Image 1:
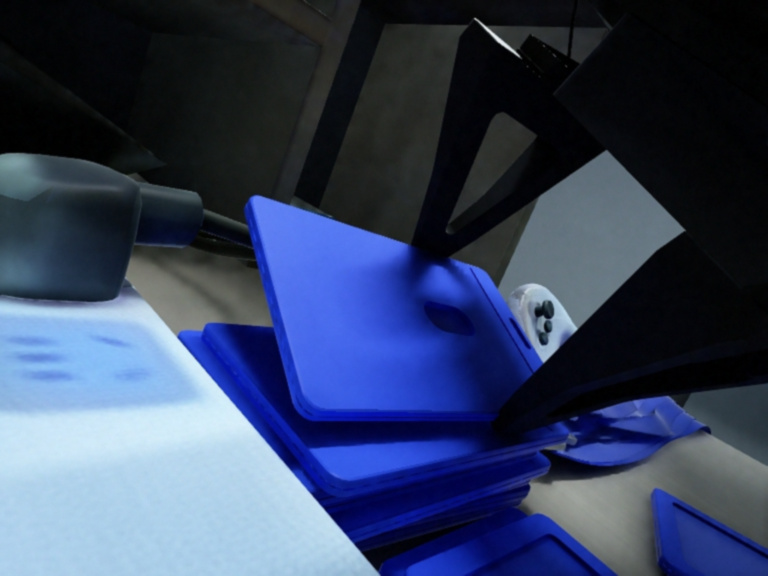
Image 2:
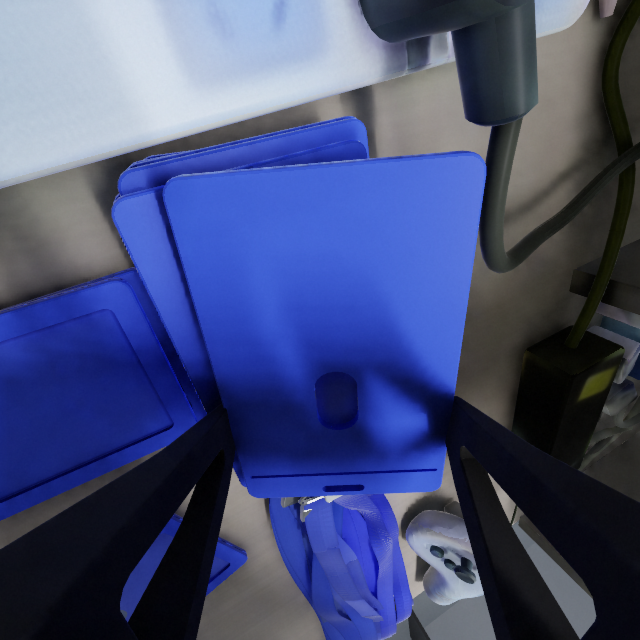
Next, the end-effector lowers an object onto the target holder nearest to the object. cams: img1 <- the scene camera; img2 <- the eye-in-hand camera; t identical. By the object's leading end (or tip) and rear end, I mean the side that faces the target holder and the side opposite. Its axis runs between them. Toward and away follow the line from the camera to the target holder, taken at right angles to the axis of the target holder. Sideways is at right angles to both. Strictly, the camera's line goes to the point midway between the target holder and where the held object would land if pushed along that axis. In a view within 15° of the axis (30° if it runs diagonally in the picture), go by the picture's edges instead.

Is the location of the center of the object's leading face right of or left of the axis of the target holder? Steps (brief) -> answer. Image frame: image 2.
Leading end at x=334, y=366, target holder at x=295, y=342
Gap along the axis ≈ 18.5 mm
Pushed straight on, it lands at x=309, y=338
Its miss has a component of 13.2 px right
Scale that way ≈ 3.01 px/mm
Offset = 13.2 / 3.01 = 4.4 mm
So: right
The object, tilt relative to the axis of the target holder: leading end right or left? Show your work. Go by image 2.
Leading end at x=334, y=366
10 mm back along its center line: x=335, y=389
If it were straight, that would be at x=351, y=385
The difference has a component of 14.8 px left
At about 3.72 px/mm, that's 14.8 / 3.72 = 4.0 mm
Its rear end leans asin(4.0 / 10) = 24° that way, so its leading end points right
So: right
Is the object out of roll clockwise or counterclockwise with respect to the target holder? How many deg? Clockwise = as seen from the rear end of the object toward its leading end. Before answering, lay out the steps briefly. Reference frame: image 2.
Across its leading end, its midline runs from x=219, y=372 to x=454, y=359
Matched to the target holder, that would run from x=222, y=382 to x=454, y=349
So it's rolled about 6° clockwise
So: 6 deg clockwise
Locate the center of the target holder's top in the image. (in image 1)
x=407, y=382
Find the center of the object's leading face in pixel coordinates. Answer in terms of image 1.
x=420, y=323
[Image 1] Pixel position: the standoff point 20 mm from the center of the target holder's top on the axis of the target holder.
x=432, y=325
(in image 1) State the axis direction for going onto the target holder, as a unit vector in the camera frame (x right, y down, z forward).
[-0.37, 0.91, 0.20]
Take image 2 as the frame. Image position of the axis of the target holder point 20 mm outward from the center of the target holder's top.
x=321, y=374
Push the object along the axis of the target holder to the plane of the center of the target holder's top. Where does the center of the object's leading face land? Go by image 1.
x=398, y=374
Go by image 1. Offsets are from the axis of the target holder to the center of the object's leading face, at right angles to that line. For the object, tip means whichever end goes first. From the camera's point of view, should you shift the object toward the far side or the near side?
The near side
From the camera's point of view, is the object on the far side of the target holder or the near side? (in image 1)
The far side
